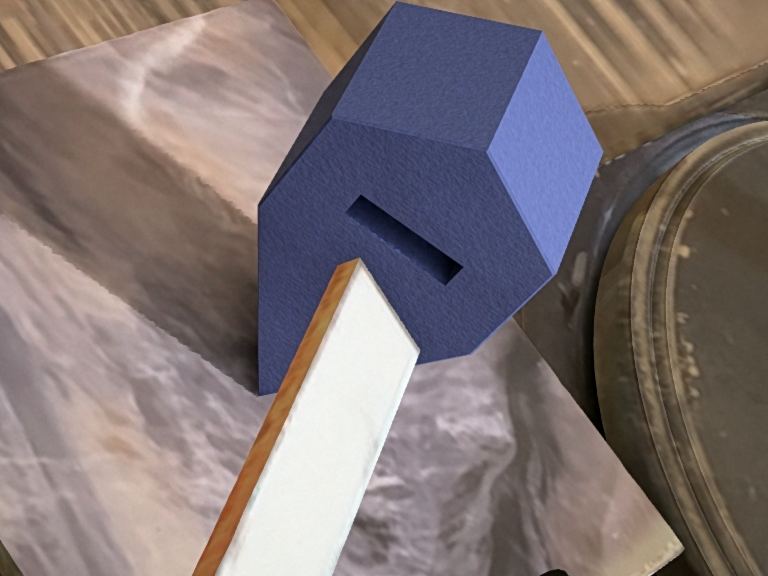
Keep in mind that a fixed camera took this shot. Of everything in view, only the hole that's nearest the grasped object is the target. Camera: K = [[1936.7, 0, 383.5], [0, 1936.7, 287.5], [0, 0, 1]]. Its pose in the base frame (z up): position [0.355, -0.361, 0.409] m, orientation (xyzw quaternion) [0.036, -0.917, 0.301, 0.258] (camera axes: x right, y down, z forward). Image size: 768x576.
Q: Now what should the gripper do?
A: Tilt the grasped object's back end 4 degrees to the far side, pivoting on its leading end. Roll it 27 degrees counterclockwise, as seen from its back end. Move the grasped object 1.8 mm left and 3.8 mm to the far side. Then push it straight in.

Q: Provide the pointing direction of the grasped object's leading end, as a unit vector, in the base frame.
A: [-0.43, -0.90, -0.08]

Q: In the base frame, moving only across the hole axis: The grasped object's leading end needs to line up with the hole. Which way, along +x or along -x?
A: +x

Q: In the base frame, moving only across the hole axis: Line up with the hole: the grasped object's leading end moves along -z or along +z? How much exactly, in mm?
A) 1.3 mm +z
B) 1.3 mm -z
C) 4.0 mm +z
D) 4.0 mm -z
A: D

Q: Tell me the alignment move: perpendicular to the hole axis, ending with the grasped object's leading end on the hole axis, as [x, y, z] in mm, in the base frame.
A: [0.8, -0.4, -4.0]

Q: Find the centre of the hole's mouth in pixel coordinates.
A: [403, 240]

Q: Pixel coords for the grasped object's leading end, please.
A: [379, 307]

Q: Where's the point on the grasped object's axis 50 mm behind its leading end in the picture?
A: [316, 455]

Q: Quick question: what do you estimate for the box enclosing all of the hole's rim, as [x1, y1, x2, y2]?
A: [343, 194, 463, 285]

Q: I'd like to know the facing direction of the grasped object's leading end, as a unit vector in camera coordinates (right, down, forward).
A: [0.26, -0.60, 0.76]

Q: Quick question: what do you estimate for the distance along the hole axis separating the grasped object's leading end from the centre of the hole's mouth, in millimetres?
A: 27.4 mm

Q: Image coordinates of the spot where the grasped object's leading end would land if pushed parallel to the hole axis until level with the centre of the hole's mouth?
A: [415, 233]

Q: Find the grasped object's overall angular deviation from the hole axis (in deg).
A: 4 degrees
